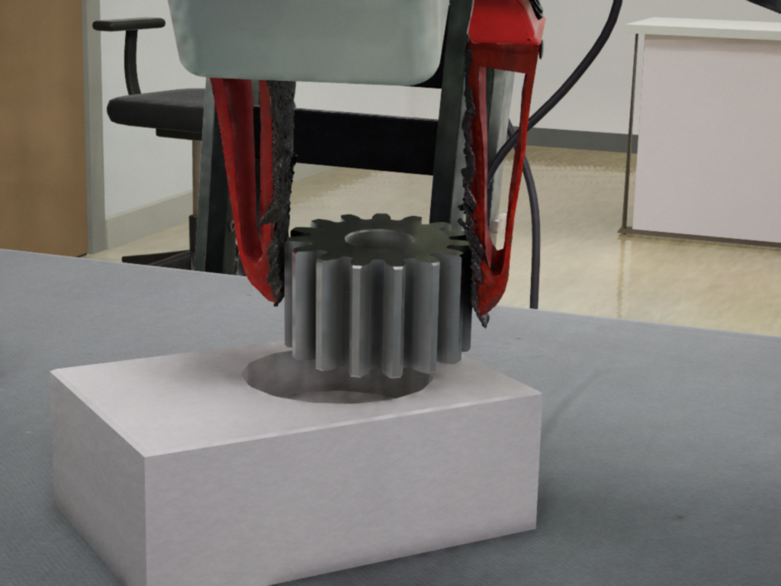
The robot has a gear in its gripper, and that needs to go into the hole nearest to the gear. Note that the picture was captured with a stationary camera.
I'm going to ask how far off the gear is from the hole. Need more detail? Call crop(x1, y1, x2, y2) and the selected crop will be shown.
crop(220, 80, 640, 500)
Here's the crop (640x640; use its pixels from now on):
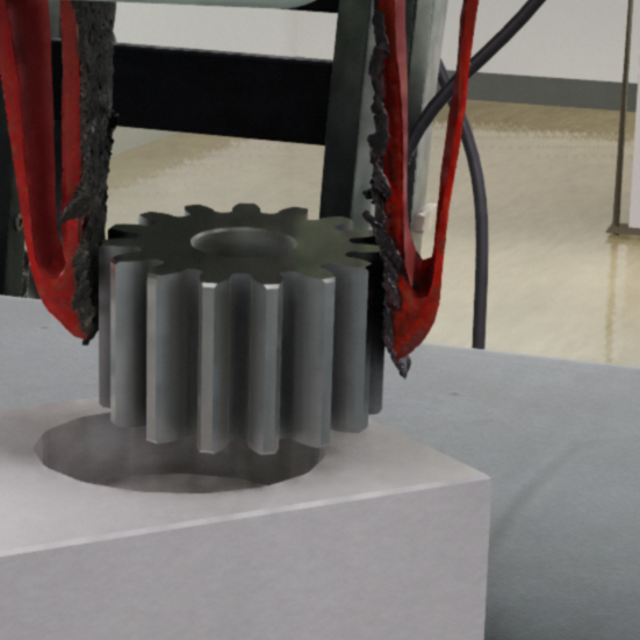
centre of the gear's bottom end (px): (240, 402)
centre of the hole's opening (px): (179, 447)
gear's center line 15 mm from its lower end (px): (242, 307)
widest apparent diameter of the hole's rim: 290 px
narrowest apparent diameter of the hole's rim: 86 px
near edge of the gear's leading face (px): (241, 456)
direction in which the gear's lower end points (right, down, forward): [-0.02, 0.95, 0.32]
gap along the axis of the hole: 7.7 mm
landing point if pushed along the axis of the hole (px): (239, 451)
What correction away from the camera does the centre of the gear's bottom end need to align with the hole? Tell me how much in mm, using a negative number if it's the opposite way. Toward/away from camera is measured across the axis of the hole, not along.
1.4
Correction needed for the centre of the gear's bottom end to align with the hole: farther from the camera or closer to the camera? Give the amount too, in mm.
1.4 mm farther
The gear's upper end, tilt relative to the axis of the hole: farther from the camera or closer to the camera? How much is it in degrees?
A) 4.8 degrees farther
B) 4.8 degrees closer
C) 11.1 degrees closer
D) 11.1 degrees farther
B
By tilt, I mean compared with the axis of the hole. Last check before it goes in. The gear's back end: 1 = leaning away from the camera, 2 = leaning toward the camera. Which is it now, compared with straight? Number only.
2
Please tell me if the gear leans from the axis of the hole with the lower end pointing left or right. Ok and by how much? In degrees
0.2 degrees right
